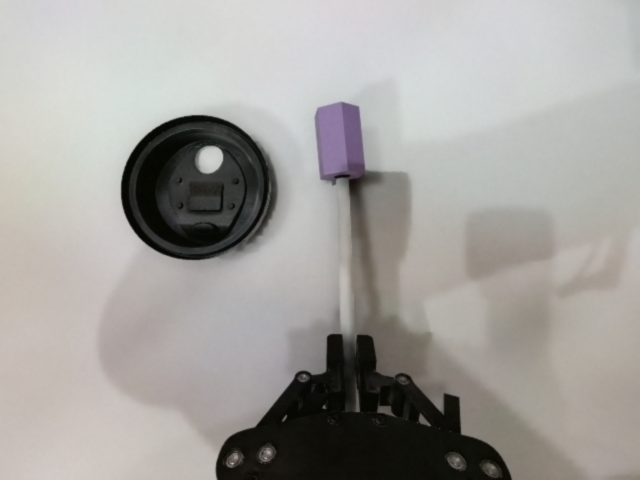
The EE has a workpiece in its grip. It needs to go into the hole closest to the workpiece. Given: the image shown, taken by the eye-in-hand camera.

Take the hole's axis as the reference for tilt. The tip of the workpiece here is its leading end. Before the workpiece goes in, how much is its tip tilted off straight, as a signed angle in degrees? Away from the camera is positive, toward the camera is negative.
+16°
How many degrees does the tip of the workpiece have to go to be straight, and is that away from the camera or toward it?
16°, toward the camera
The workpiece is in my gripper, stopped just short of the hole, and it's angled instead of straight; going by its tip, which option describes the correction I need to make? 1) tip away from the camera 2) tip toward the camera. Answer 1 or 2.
2
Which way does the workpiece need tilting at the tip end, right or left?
Left
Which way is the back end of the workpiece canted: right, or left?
It's canted left.
